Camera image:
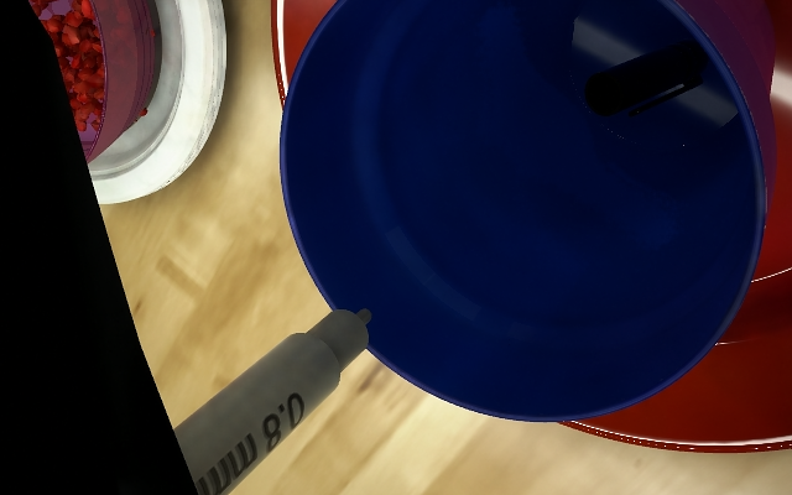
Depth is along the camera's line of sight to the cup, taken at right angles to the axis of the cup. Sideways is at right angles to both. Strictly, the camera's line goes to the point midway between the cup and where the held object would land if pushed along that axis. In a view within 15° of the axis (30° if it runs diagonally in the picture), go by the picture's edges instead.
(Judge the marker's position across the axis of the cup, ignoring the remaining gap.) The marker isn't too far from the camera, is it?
Yes, it is.
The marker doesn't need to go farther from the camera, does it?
No, it doesn't.
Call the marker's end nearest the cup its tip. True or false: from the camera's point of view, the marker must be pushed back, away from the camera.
False
